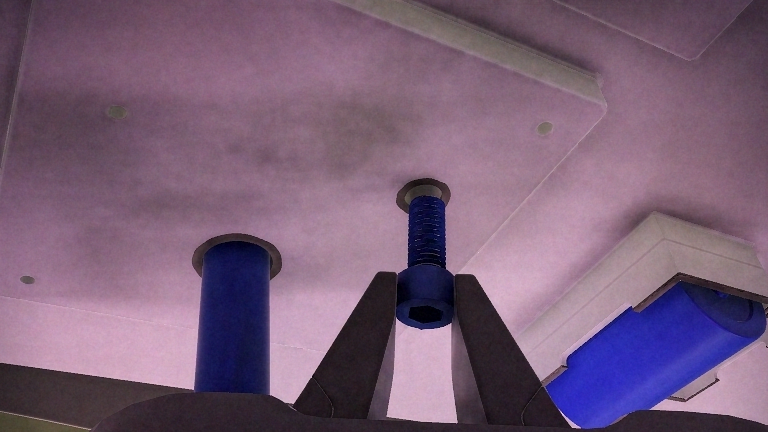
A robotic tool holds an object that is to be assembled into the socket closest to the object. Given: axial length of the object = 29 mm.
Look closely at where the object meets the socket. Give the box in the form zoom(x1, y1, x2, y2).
zoom(320, 150, 540, 370)
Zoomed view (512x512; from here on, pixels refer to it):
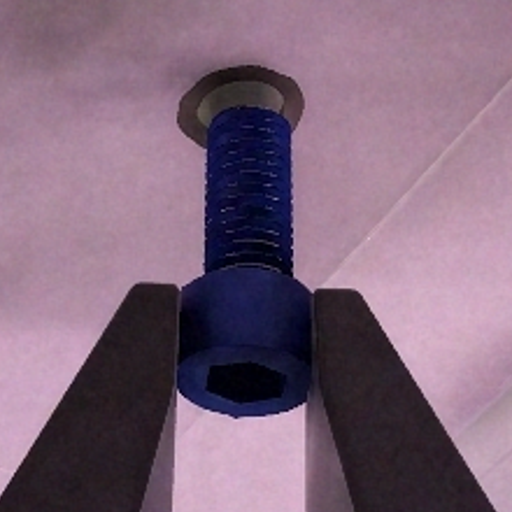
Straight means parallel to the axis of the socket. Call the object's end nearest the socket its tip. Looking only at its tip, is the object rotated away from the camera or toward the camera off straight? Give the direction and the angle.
Toward the camera, 2°
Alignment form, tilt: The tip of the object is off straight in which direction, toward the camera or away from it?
The tip is off straight by 2° toward the camera.
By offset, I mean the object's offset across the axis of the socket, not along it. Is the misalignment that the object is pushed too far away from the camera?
No
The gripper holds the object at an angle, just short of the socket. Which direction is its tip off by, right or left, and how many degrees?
Right, 10 degrees
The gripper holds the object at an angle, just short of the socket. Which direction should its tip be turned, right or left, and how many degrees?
Left, 10 degrees
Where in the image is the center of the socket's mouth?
[240, 111]
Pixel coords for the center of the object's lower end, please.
[249, 128]
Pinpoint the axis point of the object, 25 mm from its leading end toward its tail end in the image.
[242, 349]
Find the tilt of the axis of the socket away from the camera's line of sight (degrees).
48 degrees
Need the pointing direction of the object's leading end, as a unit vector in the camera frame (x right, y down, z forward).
[0.06, -0.79, 0.61]
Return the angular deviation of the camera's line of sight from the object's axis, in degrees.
52 degrees
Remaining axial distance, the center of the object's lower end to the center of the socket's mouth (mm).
3.9 mm
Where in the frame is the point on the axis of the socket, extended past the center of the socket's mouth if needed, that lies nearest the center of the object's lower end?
[246, 140]
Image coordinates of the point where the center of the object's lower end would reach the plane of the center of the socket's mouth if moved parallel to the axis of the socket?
[243, 98]
